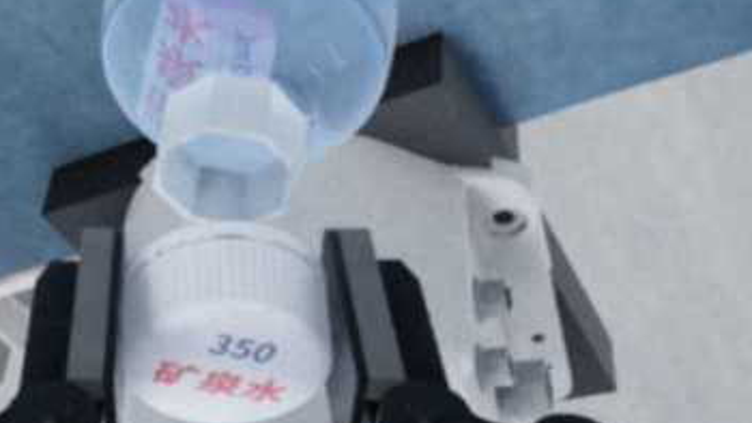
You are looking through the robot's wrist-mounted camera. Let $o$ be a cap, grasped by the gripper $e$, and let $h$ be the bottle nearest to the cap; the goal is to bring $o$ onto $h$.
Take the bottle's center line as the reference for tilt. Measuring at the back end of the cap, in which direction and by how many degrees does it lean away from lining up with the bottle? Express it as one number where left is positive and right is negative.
-8°

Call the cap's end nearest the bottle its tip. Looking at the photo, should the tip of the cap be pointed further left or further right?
It should be pointed further right.

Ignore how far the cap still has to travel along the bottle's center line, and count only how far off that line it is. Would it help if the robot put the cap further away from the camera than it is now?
Yes

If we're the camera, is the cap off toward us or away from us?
toward us

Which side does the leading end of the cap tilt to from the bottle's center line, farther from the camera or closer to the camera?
farther

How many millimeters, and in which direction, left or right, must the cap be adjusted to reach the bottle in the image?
2 mm, left

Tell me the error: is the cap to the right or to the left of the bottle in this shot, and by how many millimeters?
To the right, 2 millimeters

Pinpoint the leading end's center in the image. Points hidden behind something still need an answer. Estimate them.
[224, 287]

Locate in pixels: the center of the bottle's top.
[225, 180]

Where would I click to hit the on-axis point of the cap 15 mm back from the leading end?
[227, 362]

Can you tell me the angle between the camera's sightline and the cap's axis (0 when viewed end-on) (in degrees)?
51°

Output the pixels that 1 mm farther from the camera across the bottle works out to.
3.7

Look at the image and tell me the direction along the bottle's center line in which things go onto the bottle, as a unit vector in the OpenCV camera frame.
[0.14, -0.80, 0.58]

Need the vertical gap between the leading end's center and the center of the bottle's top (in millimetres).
25 mm

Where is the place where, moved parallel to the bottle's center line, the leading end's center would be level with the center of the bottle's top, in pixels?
[239, 173]

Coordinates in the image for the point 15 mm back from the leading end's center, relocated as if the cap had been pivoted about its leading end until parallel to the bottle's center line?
[213, 364]
